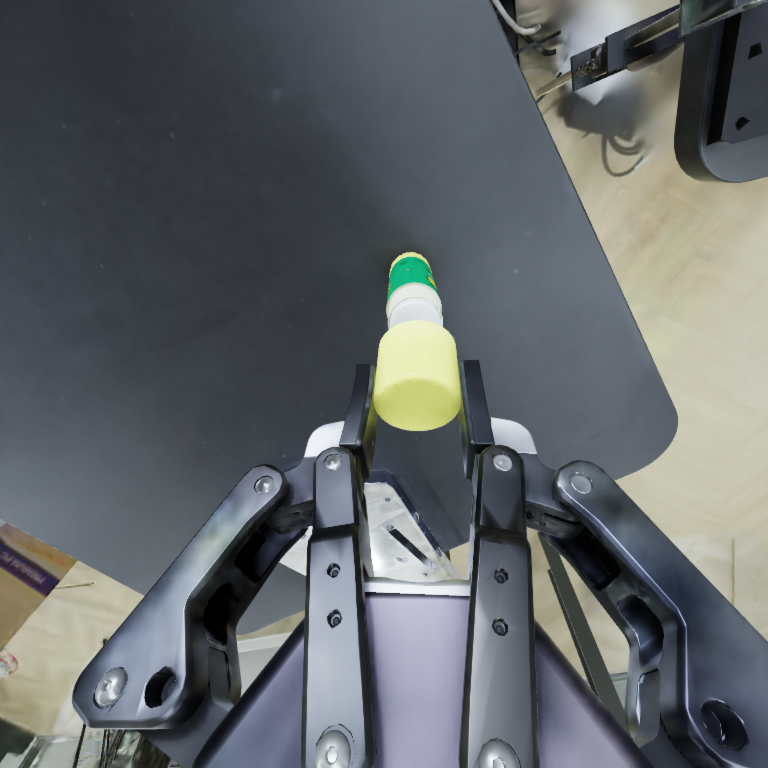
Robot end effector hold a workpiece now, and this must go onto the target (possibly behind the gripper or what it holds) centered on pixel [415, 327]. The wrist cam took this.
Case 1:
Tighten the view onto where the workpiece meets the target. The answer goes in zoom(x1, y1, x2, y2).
zoom(350, 270, 510, 430)
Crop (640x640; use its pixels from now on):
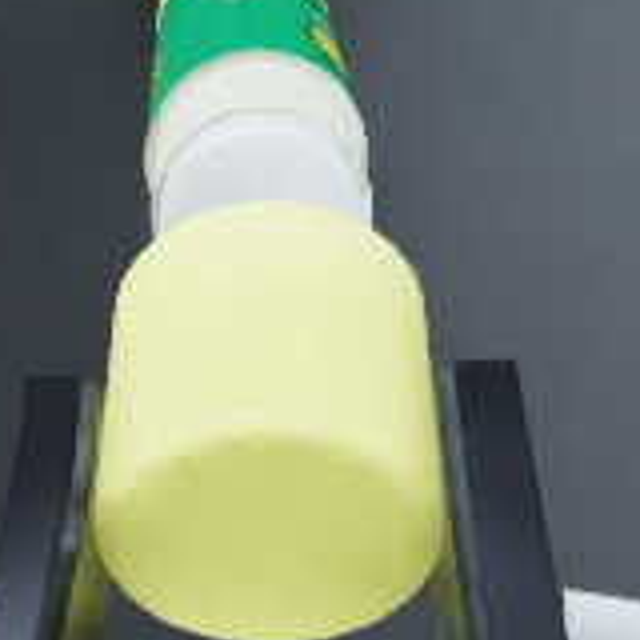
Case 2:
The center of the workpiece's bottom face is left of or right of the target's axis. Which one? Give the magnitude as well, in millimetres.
left, 0.4 mm
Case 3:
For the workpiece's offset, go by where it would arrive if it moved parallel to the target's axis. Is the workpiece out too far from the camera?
No
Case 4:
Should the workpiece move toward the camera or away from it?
away
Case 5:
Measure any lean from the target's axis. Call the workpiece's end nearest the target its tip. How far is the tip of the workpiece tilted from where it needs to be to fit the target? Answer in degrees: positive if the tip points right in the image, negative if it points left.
+4°
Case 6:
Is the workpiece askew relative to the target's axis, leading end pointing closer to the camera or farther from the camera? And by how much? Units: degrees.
closer, 16°
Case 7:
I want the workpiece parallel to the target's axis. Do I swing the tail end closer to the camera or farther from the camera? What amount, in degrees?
closer, 16°
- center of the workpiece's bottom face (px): (268, 324)
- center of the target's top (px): (261, 229)
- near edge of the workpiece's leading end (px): (252, 200)
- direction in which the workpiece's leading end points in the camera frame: [0.07, -0.73, 0.68]
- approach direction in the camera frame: [0.04, -0.51, 0.86]
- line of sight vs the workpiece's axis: 41°
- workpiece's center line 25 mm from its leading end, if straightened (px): (280, 448)
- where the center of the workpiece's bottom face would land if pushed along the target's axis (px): (257, 217)
